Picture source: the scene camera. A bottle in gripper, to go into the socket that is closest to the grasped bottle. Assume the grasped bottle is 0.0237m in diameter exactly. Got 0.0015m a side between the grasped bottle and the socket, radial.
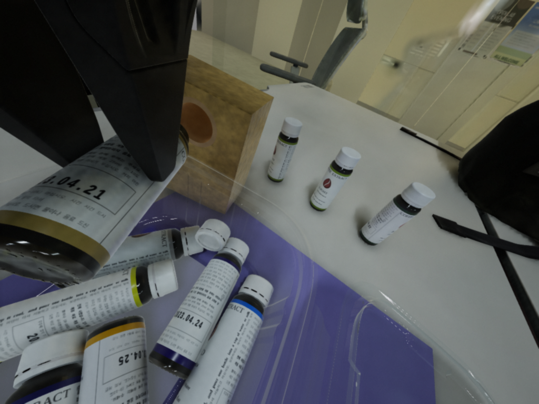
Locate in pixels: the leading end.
(172, 134)

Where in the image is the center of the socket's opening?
(194, 124)

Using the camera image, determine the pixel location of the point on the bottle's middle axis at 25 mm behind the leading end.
(143, 161)

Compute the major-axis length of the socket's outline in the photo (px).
45

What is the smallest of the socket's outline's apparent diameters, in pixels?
29

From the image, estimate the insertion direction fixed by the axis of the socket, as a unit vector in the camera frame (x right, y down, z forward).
[0.29, -0.63, 0.72]

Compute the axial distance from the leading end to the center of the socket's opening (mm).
35.5

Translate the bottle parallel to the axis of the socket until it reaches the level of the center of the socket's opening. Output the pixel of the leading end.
(210, 114)

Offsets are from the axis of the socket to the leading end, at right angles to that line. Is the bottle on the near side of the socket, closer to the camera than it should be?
Yes

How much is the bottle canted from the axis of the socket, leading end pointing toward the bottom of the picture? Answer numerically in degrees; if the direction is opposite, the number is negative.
-8

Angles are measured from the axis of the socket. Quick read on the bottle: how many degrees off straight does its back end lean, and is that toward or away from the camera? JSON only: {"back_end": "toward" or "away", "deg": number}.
{"back_end": "toward", "deg": 10}

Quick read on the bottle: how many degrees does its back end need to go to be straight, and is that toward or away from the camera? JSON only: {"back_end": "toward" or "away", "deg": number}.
{"back_end": "away", "deg": 10}
